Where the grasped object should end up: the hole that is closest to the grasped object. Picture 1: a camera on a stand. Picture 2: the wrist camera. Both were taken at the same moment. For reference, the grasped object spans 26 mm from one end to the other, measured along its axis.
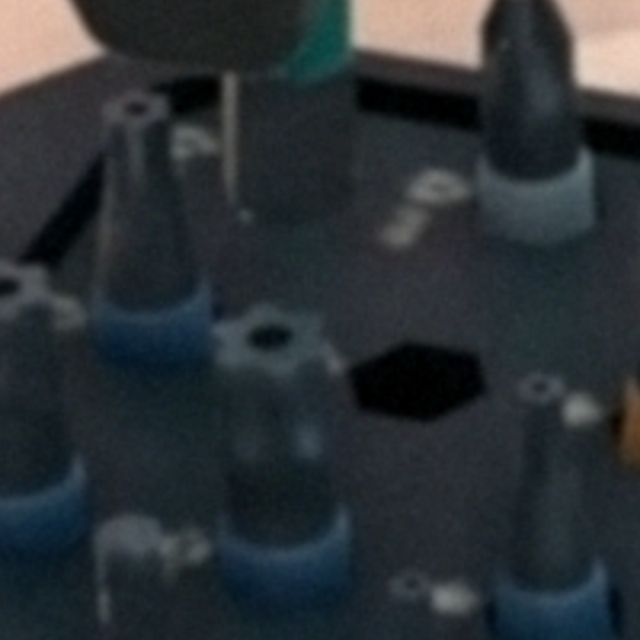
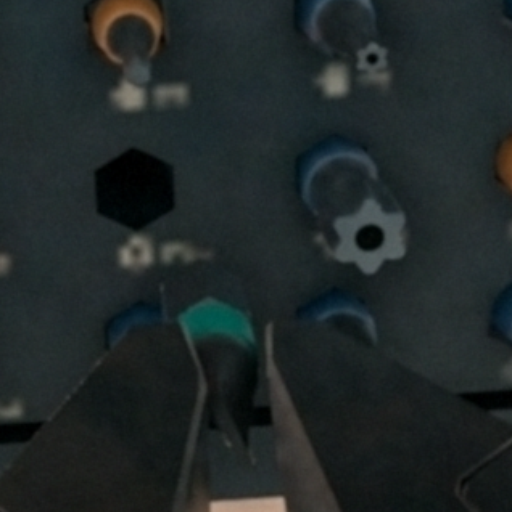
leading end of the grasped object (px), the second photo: [200, 297]
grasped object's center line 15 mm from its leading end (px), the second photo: [217, 371]
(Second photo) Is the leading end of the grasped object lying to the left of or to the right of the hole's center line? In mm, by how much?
3.5 mm right
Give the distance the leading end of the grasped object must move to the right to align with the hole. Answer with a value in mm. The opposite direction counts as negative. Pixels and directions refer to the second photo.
-3.5
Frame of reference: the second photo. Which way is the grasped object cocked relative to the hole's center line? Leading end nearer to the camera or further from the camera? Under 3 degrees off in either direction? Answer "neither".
further
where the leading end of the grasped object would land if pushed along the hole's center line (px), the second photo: [184, 235]
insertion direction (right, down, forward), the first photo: [0.05, 0.86, 0.50]
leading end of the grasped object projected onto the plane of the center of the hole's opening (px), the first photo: [304, 410]
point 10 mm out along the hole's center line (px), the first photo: [408, 225]
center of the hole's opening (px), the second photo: [134, 189]
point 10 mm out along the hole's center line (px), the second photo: [142, 231]
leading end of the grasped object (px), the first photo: [289, 199]
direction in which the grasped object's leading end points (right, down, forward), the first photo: [-0.02, 0.86, 0.51]
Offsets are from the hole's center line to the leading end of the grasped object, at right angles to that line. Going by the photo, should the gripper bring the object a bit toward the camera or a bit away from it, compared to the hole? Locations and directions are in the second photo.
A bit toward the camera, 5.4 mm.
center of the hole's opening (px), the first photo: [418, 382]
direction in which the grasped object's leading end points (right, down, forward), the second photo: [0.00, -0.33, 0.95]
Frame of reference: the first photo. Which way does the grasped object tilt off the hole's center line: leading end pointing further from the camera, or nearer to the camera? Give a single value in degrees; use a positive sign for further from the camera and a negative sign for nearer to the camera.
1
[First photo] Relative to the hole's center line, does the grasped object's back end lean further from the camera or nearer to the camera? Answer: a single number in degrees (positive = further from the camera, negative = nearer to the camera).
-1
